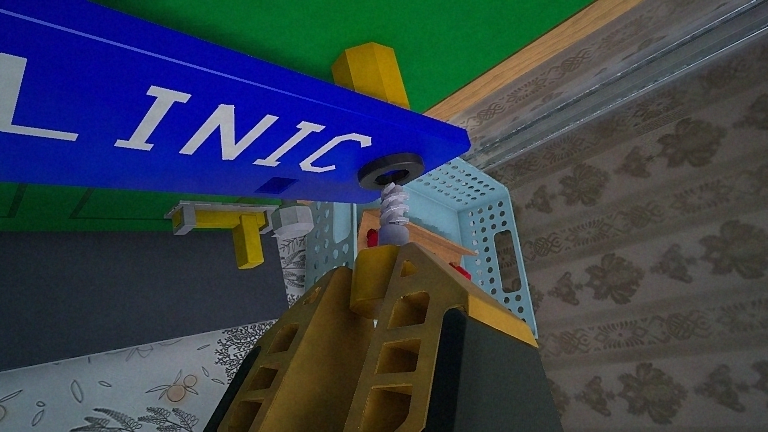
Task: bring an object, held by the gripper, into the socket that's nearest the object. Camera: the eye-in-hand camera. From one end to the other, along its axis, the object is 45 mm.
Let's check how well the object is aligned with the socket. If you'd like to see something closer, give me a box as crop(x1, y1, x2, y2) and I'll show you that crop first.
crop(340, 150, 470, 280)
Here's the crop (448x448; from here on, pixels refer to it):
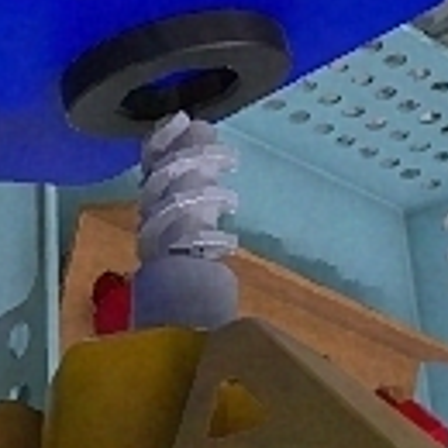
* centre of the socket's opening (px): (180, 95)
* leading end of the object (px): (190, 133)
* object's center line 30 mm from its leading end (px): (180, 398)
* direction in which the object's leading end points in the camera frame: [0.04, -0.87, 0.50]
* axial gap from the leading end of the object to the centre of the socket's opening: 3 mm
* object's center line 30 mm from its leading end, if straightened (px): (263, 412)
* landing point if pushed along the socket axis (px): (183, 104)

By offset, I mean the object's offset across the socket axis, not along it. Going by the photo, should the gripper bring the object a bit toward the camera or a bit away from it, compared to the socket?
A bit toward the camera, 3 mm.

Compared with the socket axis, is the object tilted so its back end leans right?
no

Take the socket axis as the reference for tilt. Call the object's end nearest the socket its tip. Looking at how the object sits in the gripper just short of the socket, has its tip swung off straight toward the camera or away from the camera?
Its tip has swung 17.4° away from the camera.

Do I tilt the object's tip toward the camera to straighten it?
Yes.
